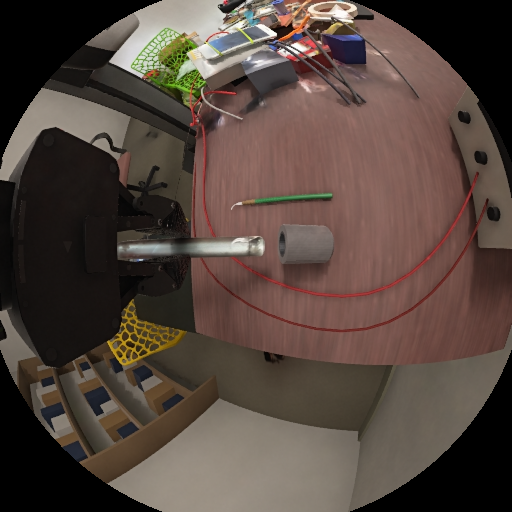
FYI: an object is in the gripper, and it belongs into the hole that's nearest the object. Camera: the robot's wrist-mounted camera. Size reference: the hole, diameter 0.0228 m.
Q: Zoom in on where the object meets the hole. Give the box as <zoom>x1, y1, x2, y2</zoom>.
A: <zoom>160, 200, 290, 330</zoom>
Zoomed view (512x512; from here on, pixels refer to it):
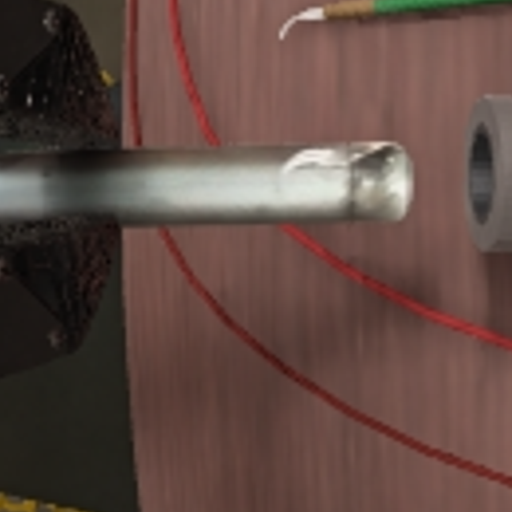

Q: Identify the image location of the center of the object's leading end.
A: (407, 182)

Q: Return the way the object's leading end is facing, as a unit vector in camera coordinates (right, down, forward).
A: [0.99, -0.02, 0.14]

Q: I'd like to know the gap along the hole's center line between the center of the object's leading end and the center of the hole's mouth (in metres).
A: 0.018 m

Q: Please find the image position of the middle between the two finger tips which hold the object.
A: (104, 180)

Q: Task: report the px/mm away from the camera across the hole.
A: 1.0

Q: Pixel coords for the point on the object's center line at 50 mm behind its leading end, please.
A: (225, 185)

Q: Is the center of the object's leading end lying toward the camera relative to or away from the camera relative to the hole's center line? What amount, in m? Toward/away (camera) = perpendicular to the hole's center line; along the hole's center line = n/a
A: Unclear from this view: probably between 0.008 m away and 0.025 m away. A closer look or another angle would help.

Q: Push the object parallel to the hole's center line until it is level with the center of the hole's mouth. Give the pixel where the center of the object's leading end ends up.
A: (471, 181)

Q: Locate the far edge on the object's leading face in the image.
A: (401, 182)

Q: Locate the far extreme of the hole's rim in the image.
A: (470, 174)

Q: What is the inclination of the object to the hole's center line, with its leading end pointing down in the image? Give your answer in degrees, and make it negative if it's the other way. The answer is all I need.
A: -0.3
